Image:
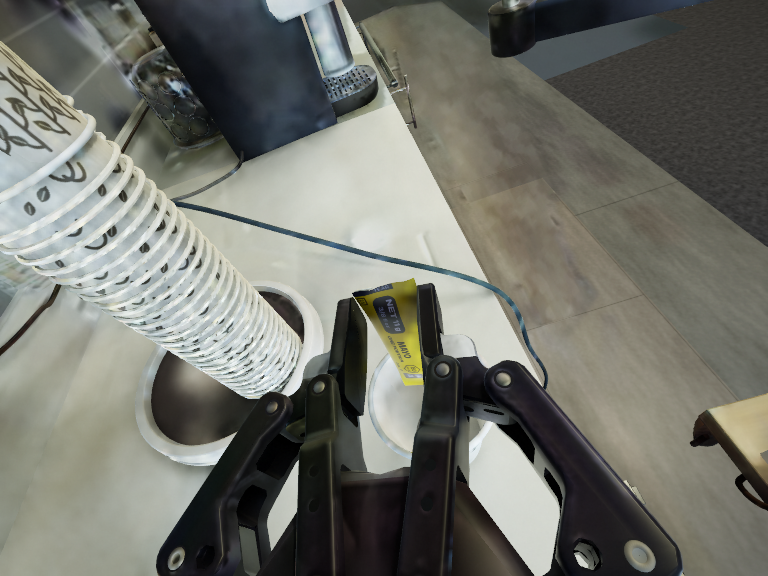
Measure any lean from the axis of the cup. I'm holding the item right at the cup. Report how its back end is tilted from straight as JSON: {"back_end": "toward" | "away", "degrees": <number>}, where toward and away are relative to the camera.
{"back_end": "away", "degrees": 3}

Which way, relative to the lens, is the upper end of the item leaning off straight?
Away from the lens

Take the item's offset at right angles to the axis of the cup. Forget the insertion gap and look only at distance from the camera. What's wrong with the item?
Too close to the camera.

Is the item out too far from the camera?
No

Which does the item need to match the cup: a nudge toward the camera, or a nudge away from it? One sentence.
It needs a nudge away from the camera.
